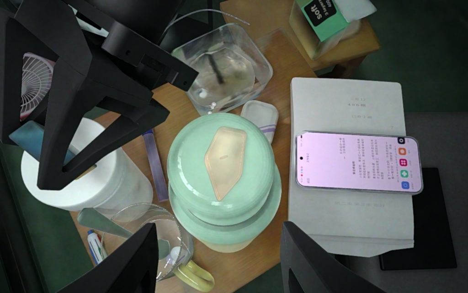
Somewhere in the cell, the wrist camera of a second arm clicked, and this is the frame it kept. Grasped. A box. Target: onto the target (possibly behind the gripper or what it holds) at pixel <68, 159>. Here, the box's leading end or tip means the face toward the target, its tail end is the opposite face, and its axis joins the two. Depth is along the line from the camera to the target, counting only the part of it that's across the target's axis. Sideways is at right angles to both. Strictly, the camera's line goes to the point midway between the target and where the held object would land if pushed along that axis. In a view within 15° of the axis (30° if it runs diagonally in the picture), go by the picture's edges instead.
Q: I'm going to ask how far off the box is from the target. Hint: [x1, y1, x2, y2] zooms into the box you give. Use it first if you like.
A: [0, 40, 200, 240]
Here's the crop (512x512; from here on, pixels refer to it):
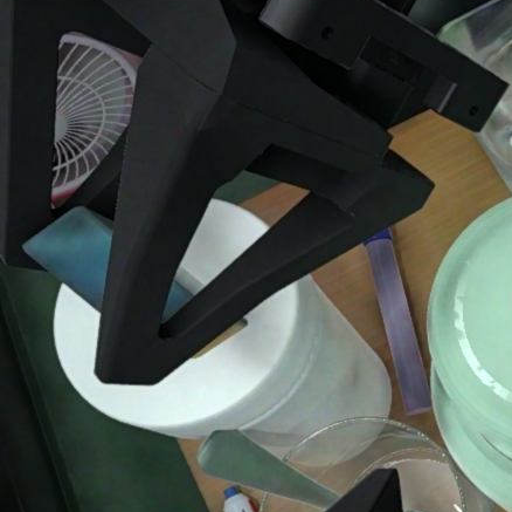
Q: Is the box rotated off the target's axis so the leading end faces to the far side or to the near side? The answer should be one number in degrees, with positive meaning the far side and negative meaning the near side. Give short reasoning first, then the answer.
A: Leading end at x=169, y=299
20 mm back along its center line: x=120, y=278
If it were straight, that would be at x=134, y=277
The difference has a component of 10.7 px to the far side
At about 3.97 px/mm, that's 10.7 / 3.97 = 2.7 mm
Its tail end leans asin(2.7 / 20) = 8° that way, so its leading end points to the near side
Answer: -8
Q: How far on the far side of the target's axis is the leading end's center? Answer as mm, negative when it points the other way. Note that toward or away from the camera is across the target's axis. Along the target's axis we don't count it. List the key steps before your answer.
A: Leading end at x=169, y=299, target at x=175, y=306
Gap along the axis ≈ 33.3 mm
Pushed straight on, it lands at x=216, y=328
Its miss has a component of 46.4 px to the near side
Scale that way ≈ 3.24 px/mm
Offset = 46.4 / 3.24 = 14.3 mm
Answer: -14.3
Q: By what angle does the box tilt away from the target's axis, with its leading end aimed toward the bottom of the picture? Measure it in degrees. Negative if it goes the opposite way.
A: -5
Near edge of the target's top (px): x=273, y=367
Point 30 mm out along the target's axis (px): x=128, y=278
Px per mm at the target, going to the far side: 3.2
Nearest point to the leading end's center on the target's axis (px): x=123, y=274
